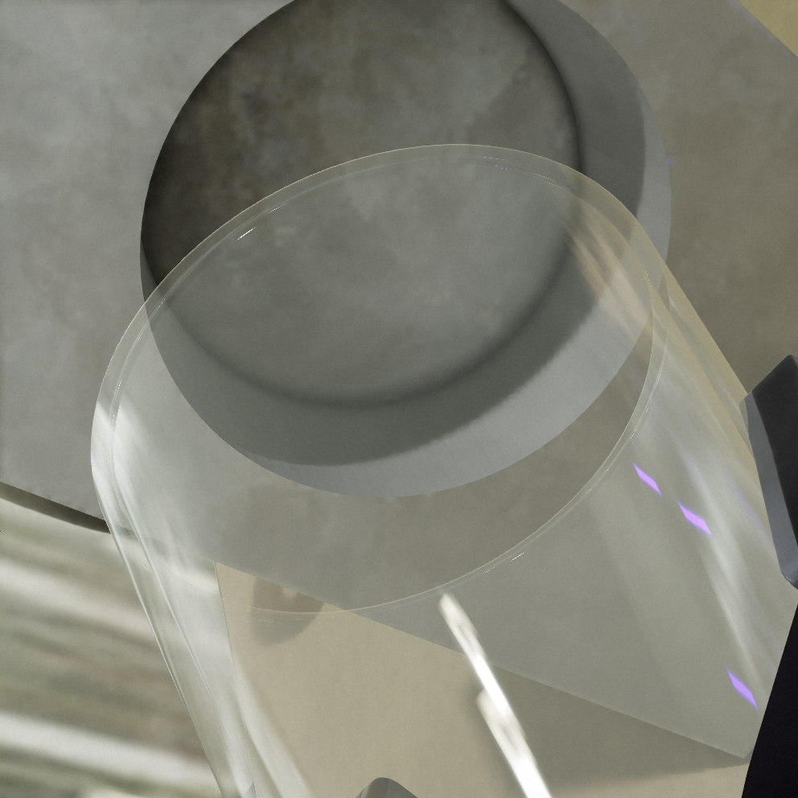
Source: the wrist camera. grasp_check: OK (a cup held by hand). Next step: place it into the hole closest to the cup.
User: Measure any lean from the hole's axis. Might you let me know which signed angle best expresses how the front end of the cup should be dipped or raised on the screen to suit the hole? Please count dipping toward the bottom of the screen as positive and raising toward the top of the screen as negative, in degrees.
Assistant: +13°

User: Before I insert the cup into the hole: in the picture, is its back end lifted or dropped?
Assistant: Dropped

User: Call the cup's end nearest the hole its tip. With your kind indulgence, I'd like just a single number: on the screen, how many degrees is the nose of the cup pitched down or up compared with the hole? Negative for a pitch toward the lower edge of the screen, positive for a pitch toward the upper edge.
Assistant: +13°

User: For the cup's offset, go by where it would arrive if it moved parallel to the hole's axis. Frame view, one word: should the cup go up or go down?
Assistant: up

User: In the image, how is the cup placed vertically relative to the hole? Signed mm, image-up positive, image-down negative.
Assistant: -13 mm

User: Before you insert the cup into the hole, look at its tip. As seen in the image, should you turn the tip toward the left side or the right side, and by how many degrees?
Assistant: The right side, 5 degrees

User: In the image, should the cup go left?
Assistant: No
